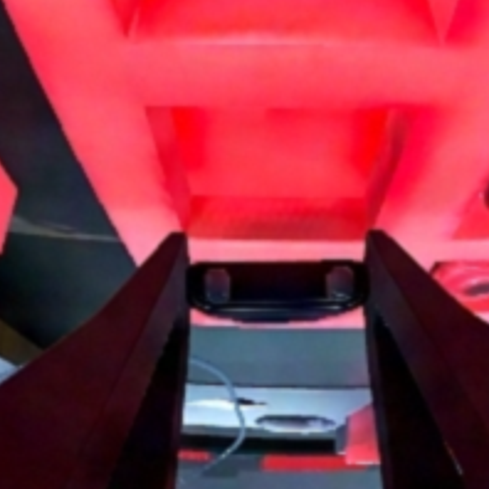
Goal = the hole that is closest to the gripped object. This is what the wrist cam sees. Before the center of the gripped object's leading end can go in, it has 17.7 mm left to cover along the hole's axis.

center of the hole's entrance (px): (278, 187)
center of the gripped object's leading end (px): (275, 272)
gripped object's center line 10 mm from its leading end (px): (276, 320)
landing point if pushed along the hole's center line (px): (277, 196)
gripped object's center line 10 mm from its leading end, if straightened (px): (274, 318)
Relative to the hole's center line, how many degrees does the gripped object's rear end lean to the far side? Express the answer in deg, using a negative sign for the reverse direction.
13
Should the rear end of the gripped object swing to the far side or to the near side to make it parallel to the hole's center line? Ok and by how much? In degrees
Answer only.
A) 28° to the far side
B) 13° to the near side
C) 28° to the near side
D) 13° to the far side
B
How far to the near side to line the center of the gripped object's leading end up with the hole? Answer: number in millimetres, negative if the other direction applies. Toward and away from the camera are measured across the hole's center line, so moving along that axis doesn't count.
4.6
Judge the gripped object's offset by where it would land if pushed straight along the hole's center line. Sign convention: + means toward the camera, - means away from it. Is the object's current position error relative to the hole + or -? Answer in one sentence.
The error is -.
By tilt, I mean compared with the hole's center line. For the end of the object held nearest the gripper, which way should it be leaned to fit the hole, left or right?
left
